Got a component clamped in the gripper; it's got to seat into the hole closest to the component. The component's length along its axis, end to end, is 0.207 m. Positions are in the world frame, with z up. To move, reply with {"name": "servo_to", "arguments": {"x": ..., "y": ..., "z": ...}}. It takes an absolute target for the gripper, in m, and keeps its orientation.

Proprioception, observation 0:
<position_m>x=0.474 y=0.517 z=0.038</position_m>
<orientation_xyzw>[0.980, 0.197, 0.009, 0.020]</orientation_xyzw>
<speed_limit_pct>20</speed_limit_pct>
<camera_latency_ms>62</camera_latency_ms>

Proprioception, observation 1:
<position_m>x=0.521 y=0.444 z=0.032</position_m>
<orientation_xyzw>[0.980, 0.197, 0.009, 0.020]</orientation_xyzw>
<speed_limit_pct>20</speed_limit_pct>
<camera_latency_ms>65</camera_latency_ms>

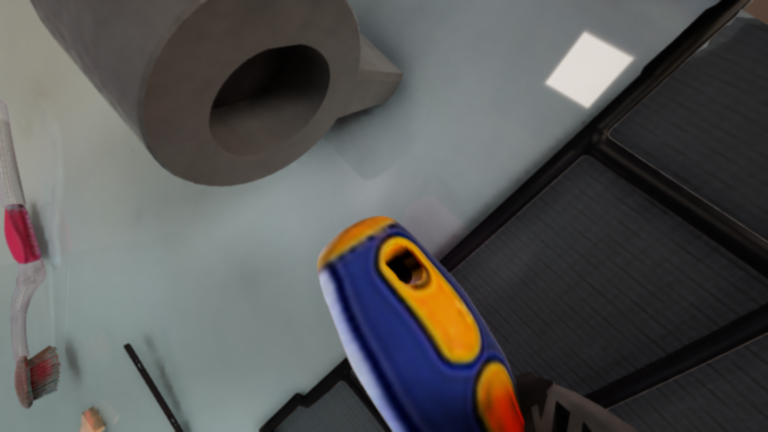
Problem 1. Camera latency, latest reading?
65 ms

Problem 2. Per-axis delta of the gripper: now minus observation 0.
x=0.047 y=-0.073 z=-0.006
